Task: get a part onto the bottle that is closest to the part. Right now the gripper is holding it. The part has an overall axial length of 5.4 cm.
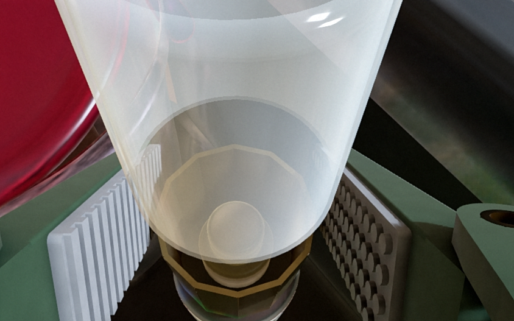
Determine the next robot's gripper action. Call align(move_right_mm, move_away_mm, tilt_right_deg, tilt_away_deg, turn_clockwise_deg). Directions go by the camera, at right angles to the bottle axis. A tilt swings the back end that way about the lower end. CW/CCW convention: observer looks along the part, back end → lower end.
align(0.1, -7.3, 0, -8, 0)
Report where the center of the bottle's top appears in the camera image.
(235, 215)
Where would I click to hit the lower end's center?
(235, 169)
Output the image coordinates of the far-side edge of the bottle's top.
(235, 144)
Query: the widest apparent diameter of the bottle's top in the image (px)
160
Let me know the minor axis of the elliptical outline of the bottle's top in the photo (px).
150
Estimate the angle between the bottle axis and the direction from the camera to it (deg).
20.4
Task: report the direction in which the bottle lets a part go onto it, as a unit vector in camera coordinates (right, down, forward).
[-0.03, 0.39, 0.92]
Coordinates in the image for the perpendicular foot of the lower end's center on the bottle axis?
(235, 198)
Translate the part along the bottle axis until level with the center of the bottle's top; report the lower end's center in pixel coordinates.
(235, 189)
